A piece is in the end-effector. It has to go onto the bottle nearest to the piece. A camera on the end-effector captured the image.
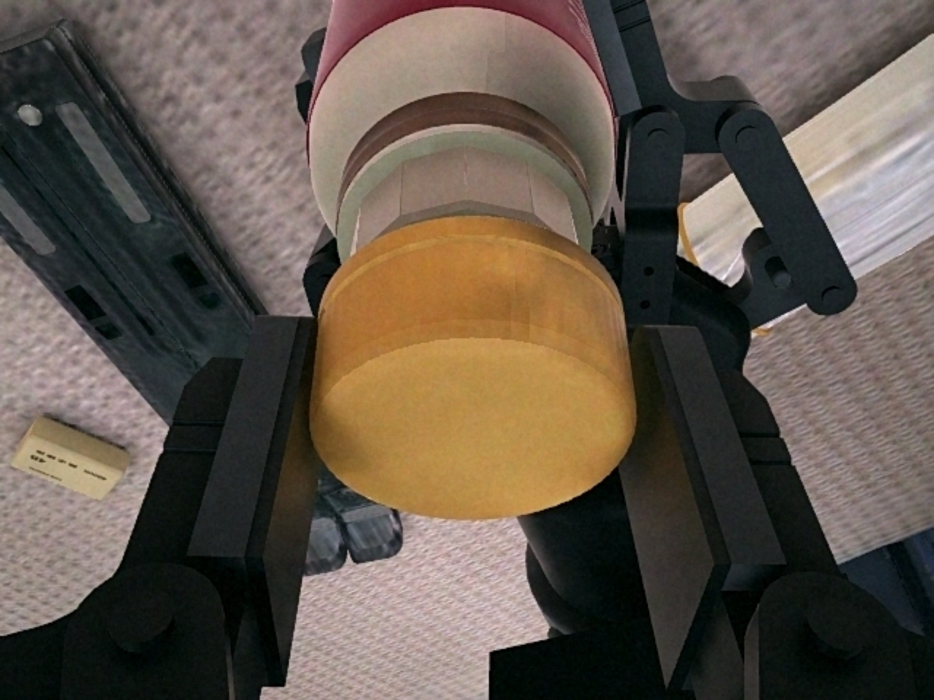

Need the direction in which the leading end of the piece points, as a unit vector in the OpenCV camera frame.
[-0.01, -0.76, 0.65]
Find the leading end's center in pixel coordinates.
(470, 330)
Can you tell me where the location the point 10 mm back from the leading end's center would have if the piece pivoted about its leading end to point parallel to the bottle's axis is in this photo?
(473, 383)
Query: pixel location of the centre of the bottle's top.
(466, 302)
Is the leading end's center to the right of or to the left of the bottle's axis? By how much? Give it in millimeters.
0.4 mm right
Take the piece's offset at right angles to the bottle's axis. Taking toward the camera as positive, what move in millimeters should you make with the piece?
-1.6 mm
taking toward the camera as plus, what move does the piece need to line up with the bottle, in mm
-1.6 mm
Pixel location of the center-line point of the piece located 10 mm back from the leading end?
(472, 390)
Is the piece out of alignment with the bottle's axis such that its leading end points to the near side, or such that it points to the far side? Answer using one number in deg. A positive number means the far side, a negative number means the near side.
-7
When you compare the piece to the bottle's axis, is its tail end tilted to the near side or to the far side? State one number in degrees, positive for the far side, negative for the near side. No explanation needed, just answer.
+7
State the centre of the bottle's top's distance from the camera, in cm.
12.1 cm
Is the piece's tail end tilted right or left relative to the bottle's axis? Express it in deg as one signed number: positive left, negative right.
+1
